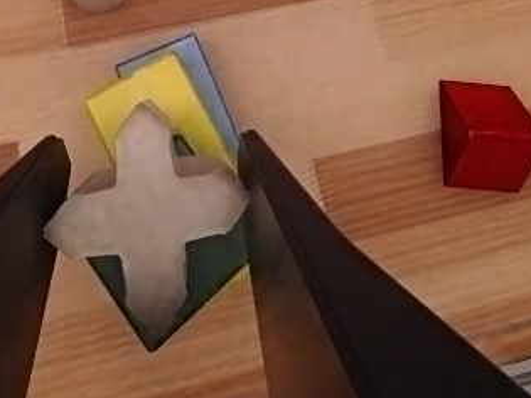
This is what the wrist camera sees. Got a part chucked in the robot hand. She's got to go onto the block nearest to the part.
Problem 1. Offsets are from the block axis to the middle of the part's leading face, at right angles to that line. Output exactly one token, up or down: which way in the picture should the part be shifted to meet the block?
down
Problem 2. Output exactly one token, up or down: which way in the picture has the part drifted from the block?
up
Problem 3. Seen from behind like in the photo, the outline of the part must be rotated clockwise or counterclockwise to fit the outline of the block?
clockwise
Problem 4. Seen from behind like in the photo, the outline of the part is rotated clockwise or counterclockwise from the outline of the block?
counterclockwise
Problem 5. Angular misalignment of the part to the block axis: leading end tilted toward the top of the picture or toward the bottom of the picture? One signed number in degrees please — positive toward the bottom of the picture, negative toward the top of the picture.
-2
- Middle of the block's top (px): [165, 238]
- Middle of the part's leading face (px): [155, 184]
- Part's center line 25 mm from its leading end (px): [148, 214]
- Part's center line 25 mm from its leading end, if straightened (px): [149, 209]
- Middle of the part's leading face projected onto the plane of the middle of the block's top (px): [155, 183]
